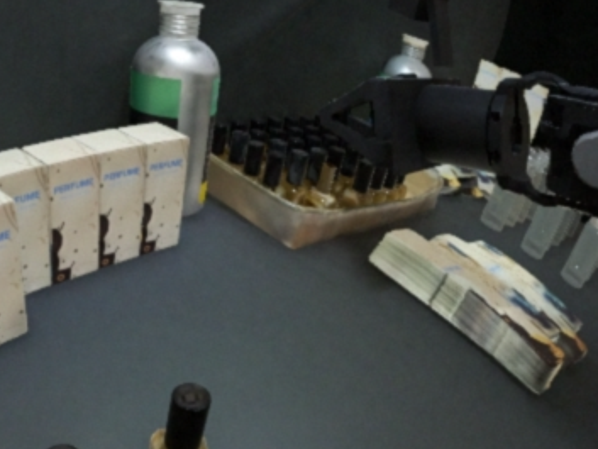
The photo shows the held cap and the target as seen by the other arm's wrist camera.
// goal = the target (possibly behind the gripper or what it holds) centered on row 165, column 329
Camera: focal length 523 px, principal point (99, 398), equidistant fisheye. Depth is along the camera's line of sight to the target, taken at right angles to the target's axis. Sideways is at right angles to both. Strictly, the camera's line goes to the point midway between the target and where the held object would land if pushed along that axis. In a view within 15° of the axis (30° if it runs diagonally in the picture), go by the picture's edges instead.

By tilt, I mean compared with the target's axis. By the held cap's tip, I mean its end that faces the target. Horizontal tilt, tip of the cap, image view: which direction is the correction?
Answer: Left
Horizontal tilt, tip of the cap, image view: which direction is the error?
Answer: Right
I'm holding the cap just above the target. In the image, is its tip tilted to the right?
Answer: Yes
